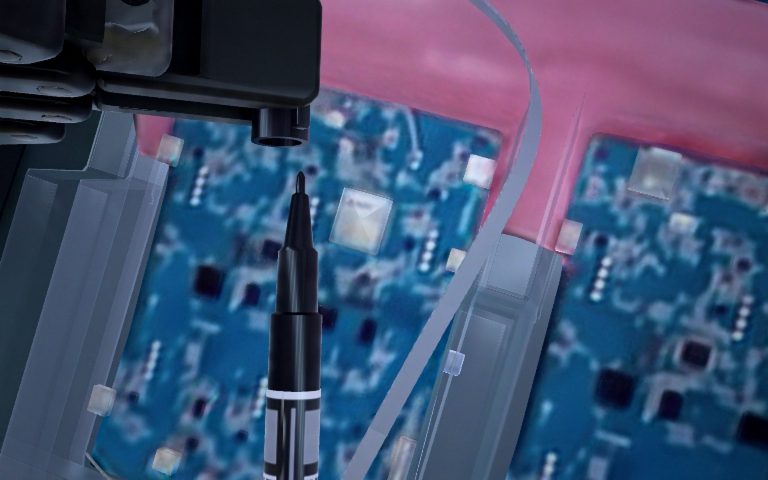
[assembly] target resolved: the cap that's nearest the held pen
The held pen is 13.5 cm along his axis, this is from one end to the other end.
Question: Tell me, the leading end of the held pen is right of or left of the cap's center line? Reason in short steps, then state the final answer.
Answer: Leading end at (301, 171), cap at (280, 141)
Gap along the axis ≈ 5.9 mm
Pushed straight in, it lands at (302, 140)
Its miss has a component of 22.1 px right
Scale that way ≈ 5.36 px/mm
Offset = 22.1 / 5.36 = 4.1 mm
=> Right
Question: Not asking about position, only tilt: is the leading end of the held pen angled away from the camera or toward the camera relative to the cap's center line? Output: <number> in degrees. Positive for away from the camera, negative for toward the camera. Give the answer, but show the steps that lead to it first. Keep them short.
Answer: If it were straight, the held pen would be seen about 81° from end-on
It's seen about 81° from end-on
Its rear end leans 81 - 81 = 0°
=> 0
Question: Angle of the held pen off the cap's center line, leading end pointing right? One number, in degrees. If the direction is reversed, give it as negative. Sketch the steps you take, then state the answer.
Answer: Leading end at (301, 171)
50 mm back along its center line: (291, 444)
If it were straight, that would be at (289, 444)
The difference has a component of 2.0 px right
At about 5.54 px/mm, that's 2.0 / 5.54 = 0.4 mm
Its rear end leans asin(0.4 / 50) = 0° that way
=> 0
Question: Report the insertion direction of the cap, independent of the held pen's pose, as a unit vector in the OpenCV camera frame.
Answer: [0.03, -1.00, 0.08]
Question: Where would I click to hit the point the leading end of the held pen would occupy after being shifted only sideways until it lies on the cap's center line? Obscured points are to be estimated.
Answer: (278, 172)
